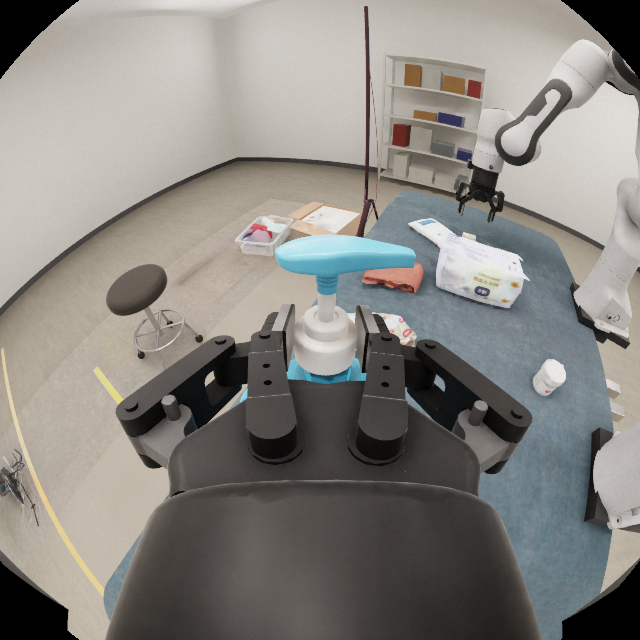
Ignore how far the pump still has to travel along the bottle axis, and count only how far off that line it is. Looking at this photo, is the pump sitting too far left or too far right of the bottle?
It's sitting too far left.
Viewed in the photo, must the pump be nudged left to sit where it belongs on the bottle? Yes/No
No
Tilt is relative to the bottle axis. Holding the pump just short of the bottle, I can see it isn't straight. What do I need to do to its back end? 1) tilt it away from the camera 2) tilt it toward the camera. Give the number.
2
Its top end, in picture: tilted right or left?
right
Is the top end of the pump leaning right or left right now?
Right
